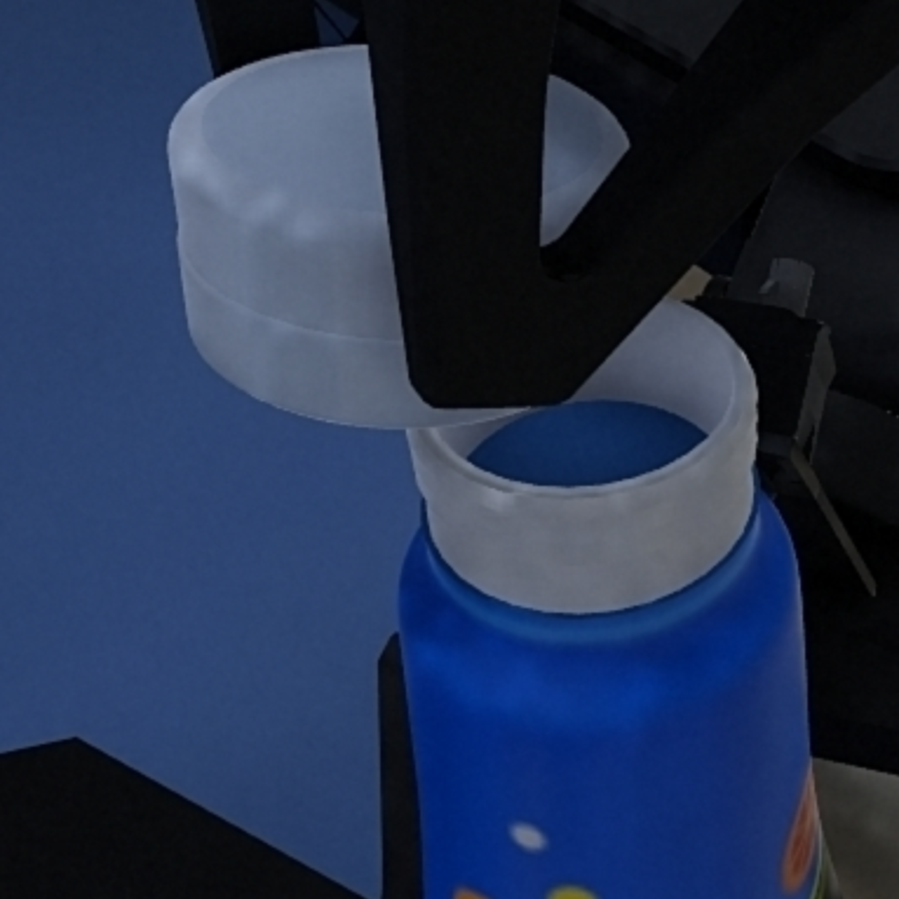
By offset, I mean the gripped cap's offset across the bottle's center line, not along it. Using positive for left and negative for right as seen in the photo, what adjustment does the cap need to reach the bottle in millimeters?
-15.3 mm

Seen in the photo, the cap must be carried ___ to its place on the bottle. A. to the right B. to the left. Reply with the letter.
A

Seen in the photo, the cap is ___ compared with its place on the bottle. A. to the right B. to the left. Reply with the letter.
B

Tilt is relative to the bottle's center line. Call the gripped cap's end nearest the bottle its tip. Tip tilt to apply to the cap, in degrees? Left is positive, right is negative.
-7°

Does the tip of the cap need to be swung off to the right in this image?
Yes.

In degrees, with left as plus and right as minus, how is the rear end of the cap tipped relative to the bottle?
-7°

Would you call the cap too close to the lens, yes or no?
No

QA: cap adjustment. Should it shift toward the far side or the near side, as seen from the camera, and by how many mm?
Near side, 7.7 mm

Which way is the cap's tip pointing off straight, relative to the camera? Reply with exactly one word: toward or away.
toward

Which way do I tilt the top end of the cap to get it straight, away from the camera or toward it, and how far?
Toward the camera, 3 degrees

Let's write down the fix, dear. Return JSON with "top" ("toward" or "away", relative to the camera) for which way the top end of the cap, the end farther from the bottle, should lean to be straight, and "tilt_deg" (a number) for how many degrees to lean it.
{"top": "toward", "tilt_deg": 3}
